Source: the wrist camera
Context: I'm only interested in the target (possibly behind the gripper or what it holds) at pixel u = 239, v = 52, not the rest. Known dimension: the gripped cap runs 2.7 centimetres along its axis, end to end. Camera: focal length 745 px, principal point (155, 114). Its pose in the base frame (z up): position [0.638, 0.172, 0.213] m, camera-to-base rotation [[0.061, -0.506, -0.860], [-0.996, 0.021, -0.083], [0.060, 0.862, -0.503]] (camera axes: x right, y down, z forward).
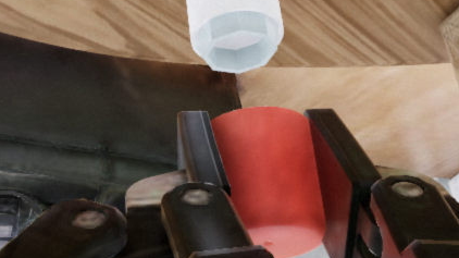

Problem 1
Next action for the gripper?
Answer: It's lined up and straight, so guide it straight on.

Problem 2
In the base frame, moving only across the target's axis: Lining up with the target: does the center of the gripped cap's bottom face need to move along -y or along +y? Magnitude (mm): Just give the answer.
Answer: 0 mm

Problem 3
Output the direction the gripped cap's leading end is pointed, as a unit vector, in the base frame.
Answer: [0.01, -0.01, -1.00]

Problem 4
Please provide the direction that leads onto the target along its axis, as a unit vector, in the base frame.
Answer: [0.00, 0.00, -1.00]

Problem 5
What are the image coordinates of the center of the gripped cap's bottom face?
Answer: (253, 134)

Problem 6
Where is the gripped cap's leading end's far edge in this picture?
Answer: (257, 159)

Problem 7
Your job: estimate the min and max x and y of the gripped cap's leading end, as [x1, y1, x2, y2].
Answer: [196, 105, 311, 160]

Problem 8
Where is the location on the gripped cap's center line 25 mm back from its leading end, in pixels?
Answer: (267, 237)

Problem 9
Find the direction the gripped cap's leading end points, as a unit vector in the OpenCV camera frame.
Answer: [-0.05, -0.87, 0.50]

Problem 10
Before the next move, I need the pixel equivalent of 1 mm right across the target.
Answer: 4.0

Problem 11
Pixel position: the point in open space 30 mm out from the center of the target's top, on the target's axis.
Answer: (254, 160)

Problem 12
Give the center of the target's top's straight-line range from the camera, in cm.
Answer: 18.7 cm

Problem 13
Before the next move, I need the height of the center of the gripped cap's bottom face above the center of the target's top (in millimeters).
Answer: 24 mm

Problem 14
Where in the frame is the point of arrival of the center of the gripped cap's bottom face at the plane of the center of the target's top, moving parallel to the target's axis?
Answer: (241, 47)

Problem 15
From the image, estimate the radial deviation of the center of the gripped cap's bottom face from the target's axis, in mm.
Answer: 2 mm
